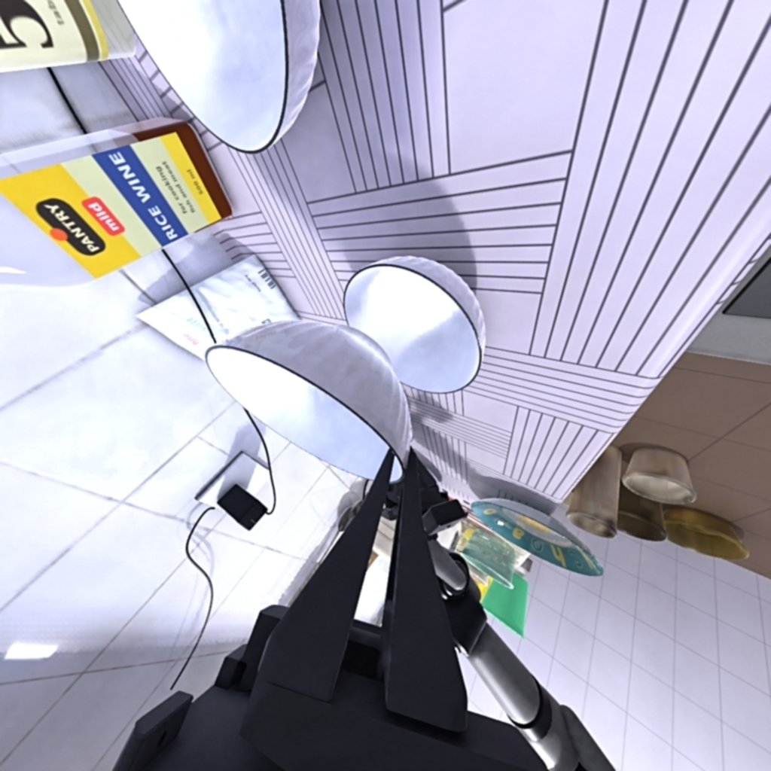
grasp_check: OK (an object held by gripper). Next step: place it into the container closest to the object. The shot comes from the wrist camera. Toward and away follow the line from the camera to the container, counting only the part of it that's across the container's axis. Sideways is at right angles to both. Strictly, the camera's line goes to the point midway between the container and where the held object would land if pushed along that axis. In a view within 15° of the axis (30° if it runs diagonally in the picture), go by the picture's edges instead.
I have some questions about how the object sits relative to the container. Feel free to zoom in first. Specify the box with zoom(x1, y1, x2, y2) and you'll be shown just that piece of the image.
zoom(180, 130, 520, 470)
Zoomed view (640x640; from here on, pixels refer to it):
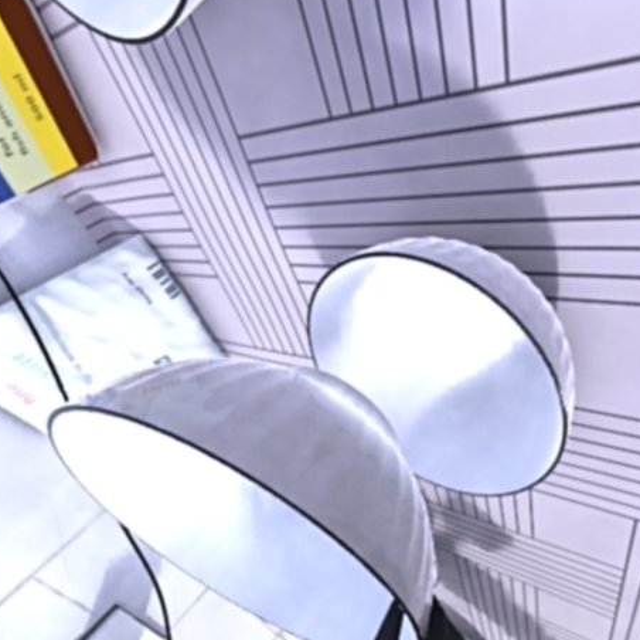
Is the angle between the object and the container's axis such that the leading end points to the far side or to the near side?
far side
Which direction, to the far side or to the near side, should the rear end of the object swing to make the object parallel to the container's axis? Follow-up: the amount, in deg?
far side, 6°
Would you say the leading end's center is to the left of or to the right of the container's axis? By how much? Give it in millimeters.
left, 17.8 mm
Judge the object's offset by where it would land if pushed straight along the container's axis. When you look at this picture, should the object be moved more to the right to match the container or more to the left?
right
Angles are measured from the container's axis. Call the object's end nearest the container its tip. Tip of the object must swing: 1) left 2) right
2
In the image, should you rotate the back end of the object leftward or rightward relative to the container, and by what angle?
Leftward, 6°
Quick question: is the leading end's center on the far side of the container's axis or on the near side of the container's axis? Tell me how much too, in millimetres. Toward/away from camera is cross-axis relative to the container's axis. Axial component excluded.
near side, 5.0 mm
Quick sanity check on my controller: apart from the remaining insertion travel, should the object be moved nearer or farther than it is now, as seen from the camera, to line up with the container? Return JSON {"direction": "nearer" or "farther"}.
{"direction": "farther"}
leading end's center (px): (330, 430)
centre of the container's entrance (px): (422, 396)
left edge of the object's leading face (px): (263, 381)
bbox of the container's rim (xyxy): [309, 257, 562, 494]
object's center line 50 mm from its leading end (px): (246, 547)
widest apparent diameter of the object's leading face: 161 px
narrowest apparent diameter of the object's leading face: 87 px
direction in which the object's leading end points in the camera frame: [0.43, -0.74, 0.52]
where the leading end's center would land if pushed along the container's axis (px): (393, 360)
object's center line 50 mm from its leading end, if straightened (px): (230, 539)
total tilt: 8°
